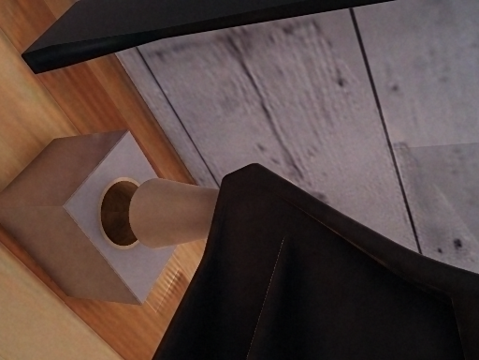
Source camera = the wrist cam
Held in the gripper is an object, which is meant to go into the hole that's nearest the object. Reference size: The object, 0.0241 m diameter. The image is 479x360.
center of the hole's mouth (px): [125, 213]
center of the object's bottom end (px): [157, 213]
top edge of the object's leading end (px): [157, 178]
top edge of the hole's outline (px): [125, 180]
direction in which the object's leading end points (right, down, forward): [-0.75, 0.05, 0.66]
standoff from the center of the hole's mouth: 23 mm
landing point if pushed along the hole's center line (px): [108, 213]
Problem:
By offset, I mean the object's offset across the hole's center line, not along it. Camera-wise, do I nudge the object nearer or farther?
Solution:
farther
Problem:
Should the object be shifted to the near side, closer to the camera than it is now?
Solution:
No
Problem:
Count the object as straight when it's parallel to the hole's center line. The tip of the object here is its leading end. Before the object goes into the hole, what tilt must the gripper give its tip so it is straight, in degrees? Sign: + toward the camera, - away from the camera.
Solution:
+10°
